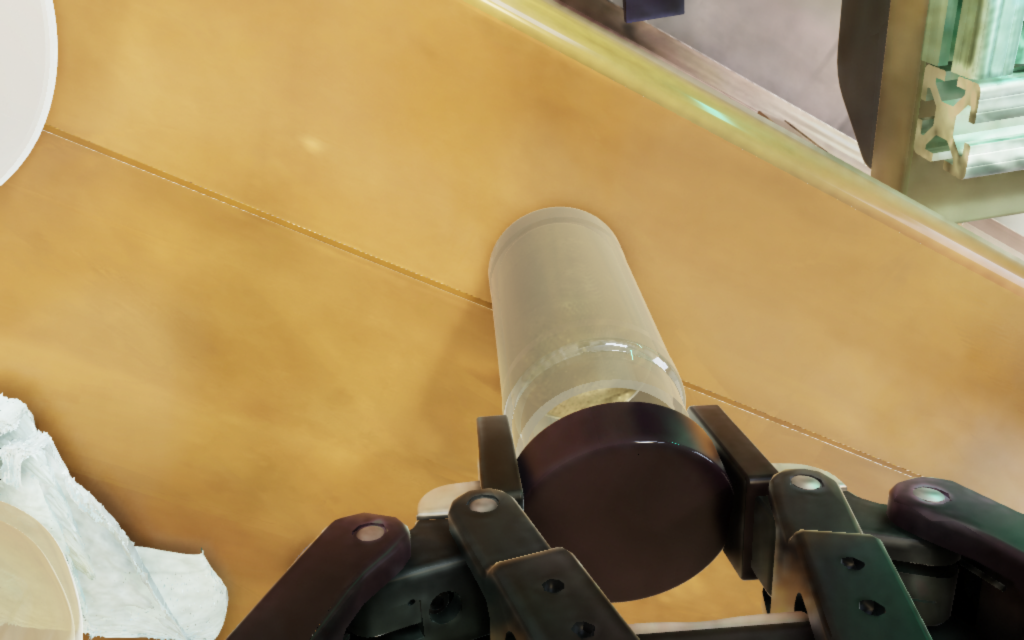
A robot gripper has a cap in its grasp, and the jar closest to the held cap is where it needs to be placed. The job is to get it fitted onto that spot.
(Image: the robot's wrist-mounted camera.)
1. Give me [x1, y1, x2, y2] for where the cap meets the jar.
[430, 240, 820, 630]
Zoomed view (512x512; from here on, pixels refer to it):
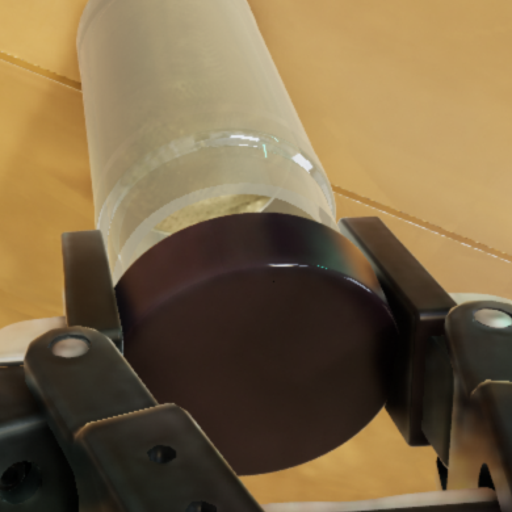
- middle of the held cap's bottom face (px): (240, 322)
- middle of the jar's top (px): (230, 279)
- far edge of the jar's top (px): (252, 359)
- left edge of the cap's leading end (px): (106, 357)
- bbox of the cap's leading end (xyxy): [101, 210, 378, 418]
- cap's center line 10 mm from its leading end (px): (254, 370)
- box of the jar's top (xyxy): [114, 184, 347, 362]
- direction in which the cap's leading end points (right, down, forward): [-0.08, -0.52, 0.85]
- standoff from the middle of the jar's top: 7.3 mm
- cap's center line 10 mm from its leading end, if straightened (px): (253, 370)
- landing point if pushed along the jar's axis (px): (232, 291)
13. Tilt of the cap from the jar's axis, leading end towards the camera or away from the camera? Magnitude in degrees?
0°
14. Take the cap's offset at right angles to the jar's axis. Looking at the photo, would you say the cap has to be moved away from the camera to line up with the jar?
No
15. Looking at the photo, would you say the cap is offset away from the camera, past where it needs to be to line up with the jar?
Yes
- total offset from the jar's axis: 2.7 mm
